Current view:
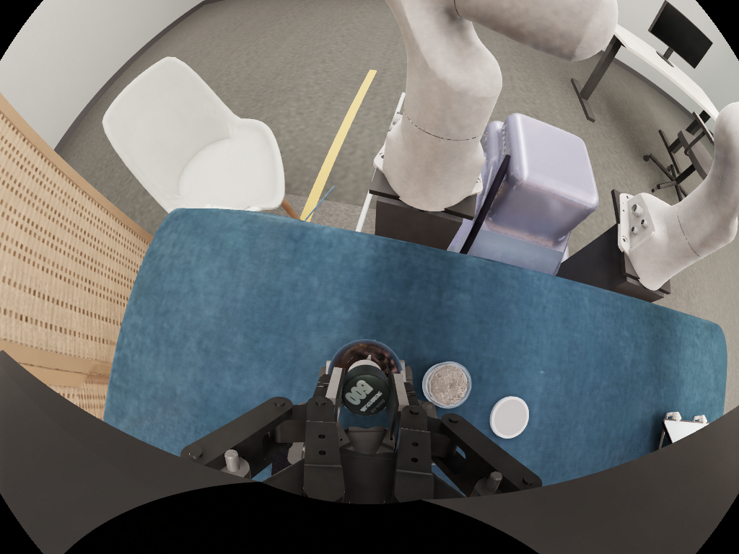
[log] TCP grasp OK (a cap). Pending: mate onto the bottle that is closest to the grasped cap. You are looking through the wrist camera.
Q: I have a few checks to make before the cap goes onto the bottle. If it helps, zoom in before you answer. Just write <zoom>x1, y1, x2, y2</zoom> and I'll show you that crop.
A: <zoom>310, 330, 410, 430</zoom>
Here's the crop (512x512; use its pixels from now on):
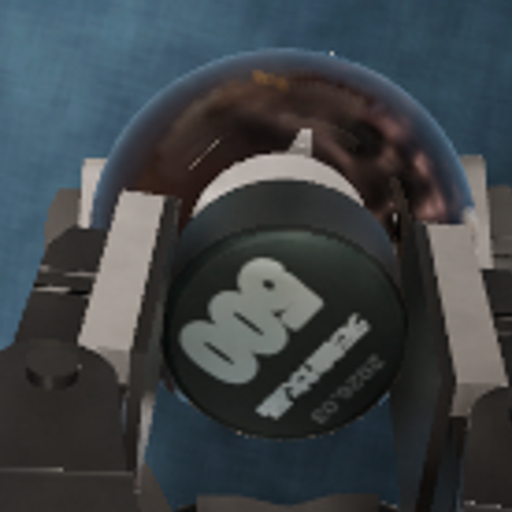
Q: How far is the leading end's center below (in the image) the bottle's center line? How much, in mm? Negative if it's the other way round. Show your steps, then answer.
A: Leading end at (284, 282), bottle at (280, 245)
Gap along the axis ≈ 10.7 mm
Pushed straight on, it lands at (284, 279)
Its miss has a component of 34.4 px down in the image
Scale that way ≈ 7.6 px/mm
Offset = 34.4 / 7.6 = 4.5 mm
=> 4.5
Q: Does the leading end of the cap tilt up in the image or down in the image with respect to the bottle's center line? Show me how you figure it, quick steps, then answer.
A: Leading end at (284, 282)
10 mm back along its center line: (284, 318)
If it were straight, that would be at (283, 285)
The difference has a component of 33.3 px down in the image
At about 8.45 px/mm, that's 33.3 / 8.45 = 3.9 mm
Its back end leans asin(3.9 / 10) = 23° that way, so its leading end points up in the image
=> Up
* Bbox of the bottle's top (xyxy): [187, 153, 373, 336]
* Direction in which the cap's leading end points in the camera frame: [-0.01, -0.08, 1.00]
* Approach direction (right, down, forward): [-0.01, 0.32, 0.95]
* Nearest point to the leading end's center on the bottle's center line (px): (279, 246)
